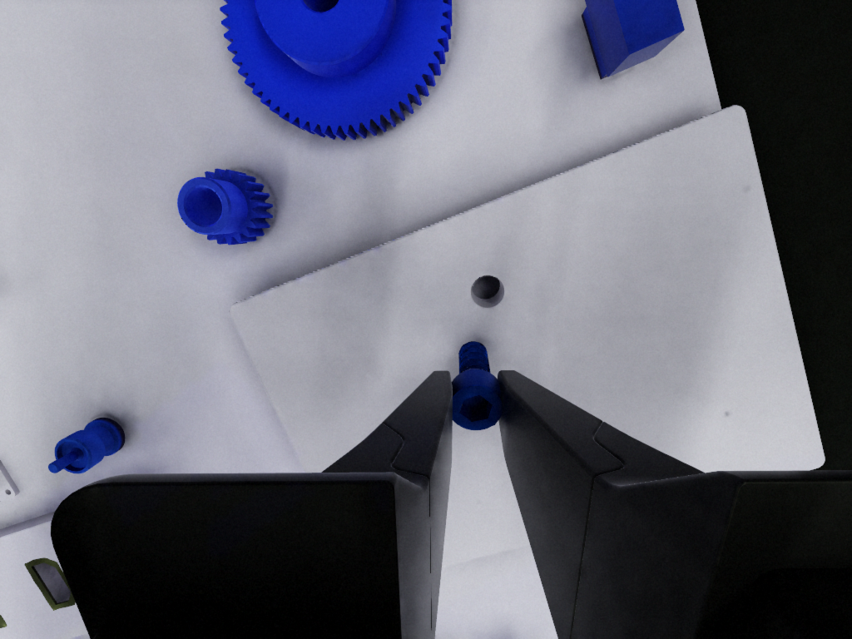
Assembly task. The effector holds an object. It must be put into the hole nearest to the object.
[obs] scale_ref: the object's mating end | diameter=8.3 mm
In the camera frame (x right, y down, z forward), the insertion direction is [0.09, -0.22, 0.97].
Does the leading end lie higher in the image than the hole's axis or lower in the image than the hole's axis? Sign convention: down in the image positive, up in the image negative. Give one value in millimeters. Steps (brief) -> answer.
Leading end at (472, 353), hole at (487, 291)
Gap along the axis ≈ 1.4 mm
Pushed straight in, it lands at (472, 351)
Its miss has a component of 60.3 px down in the image
Scale that way ≈ 3.36 px/mm
Offset = 60.3 / 3.36 = 17.9 mm
Answer: 17.9
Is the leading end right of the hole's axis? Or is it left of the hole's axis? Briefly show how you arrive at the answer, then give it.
Leading end at (472, 353), hole at (487, 291)
Gap along the axis ≈ 1.4 mm
Pushed straight in, it lands at (472, 351)
Its miss has a component of 13.0 px left
Scale that way ≈ 3.47 px/mm
Offset = 13.0 / 3.47 = 3.7 mm
Answer: Left
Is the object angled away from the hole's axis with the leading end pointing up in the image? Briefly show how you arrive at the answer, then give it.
Leading end at (472, 353)
20 mm back along its center line: (475, 390)
If it were straight, that would be at (474, 377)
The difference has a component of 13.7 px down in the image
At about 3.8 px/mm, that's 13.7 / 3.8 = 3.6 mm
Its rear end leans asin(3.6 / 20) = 10° that way, so its leading end points up in the image
Answer: Yes
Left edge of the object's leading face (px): (458, 352)
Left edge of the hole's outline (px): (471, 291)
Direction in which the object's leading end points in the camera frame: [0.07, -0.39, 0.92]
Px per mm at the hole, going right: 3.5
